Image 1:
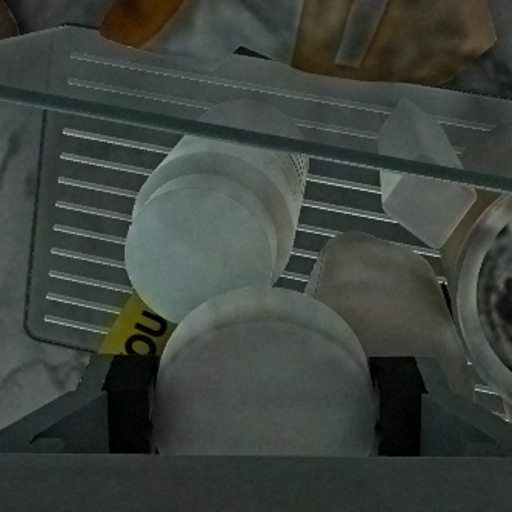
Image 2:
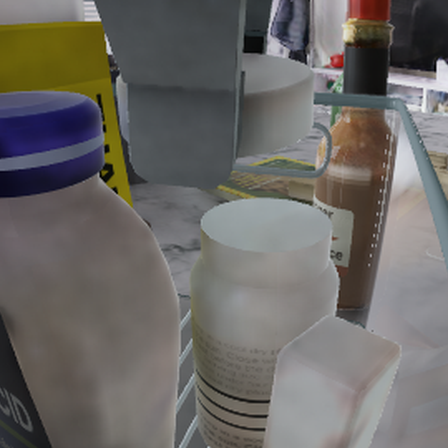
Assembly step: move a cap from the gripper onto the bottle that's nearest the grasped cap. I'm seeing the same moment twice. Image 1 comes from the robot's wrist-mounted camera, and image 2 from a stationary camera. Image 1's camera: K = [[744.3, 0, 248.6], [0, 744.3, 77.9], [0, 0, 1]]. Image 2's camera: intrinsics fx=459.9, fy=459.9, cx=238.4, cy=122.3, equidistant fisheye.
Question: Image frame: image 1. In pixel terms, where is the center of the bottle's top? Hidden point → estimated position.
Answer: [197, 259]

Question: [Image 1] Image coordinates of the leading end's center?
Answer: [263, 383]

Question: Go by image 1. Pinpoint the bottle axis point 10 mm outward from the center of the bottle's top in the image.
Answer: [189, 276]

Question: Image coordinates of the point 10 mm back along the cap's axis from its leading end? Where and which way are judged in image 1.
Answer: [263, 411]

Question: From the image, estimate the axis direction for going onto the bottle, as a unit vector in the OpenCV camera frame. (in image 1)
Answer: [0.14, -0.19, 0.97]

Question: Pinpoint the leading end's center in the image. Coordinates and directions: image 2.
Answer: [216, 121]

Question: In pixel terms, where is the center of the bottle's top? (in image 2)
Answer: [266, 221]

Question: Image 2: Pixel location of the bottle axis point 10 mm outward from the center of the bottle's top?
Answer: [267, 191]

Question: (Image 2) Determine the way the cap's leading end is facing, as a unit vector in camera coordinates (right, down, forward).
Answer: [0.02, 0.94, 0.33]

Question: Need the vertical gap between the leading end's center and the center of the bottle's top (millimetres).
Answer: 36

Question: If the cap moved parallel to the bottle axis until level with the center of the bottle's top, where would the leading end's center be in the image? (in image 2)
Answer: [217, 252]

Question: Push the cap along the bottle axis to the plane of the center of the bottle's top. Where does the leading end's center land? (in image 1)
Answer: [279, 305]

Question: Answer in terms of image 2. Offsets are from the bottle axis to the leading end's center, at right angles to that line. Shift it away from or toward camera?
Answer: Away

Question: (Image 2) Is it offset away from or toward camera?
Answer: Toward

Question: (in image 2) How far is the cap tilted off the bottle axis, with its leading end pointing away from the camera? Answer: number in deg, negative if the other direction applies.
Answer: 7

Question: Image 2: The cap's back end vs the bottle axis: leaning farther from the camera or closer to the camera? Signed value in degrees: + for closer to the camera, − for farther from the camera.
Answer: 7

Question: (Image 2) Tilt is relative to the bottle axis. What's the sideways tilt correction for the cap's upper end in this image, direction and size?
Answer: Right, 2°

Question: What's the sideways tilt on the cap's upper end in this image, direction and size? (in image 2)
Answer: Left, 2°

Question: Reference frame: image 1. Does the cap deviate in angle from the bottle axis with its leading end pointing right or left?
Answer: left
